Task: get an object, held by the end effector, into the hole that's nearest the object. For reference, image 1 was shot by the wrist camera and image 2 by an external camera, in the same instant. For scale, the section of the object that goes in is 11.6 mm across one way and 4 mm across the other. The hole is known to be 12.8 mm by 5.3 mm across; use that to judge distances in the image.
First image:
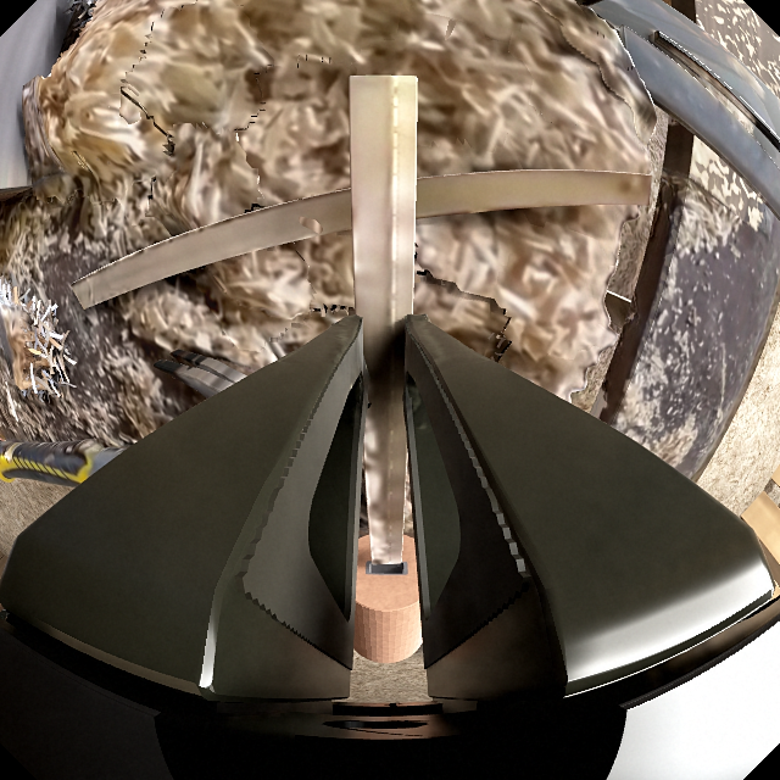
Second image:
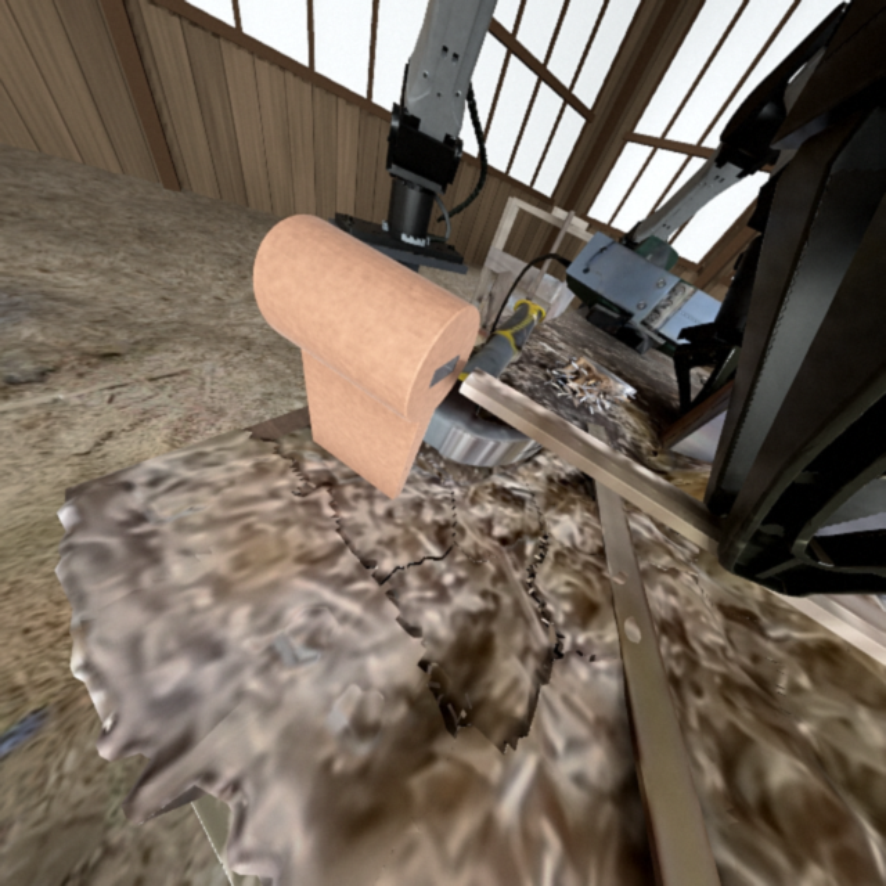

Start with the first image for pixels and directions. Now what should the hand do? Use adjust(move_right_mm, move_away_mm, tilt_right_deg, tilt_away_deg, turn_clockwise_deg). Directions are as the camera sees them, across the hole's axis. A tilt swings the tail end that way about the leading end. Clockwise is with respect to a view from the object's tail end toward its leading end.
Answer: adjust(0.1, 1.7, 1, 0, 1)
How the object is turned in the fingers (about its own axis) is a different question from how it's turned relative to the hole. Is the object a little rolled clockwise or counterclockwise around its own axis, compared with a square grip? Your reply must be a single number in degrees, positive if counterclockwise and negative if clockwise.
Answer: 0
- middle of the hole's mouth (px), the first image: (386, 568)
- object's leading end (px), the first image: (386, 560)
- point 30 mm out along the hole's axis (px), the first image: (387, 514)
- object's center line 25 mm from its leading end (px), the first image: (385, 513)
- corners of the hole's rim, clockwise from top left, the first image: (370, 562), (403, 562), (404, 573), (369, 573)
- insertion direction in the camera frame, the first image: [-0.02, 0.90, 0.45]
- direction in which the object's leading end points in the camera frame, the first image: [0.00, 0.90, 0.44]
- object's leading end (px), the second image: (466, 378)
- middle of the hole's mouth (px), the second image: (445, 370)
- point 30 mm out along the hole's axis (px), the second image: (531, 425)
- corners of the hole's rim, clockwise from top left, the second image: (436, 370), (457, 357), (452, 371), (431, 385)
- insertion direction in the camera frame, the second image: [-0.82, -0.56, 0.15]
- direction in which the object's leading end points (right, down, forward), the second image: [-0.82, -0.55, 0.13]
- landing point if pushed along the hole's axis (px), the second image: (447, 365)
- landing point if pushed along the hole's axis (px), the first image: (386, 571)
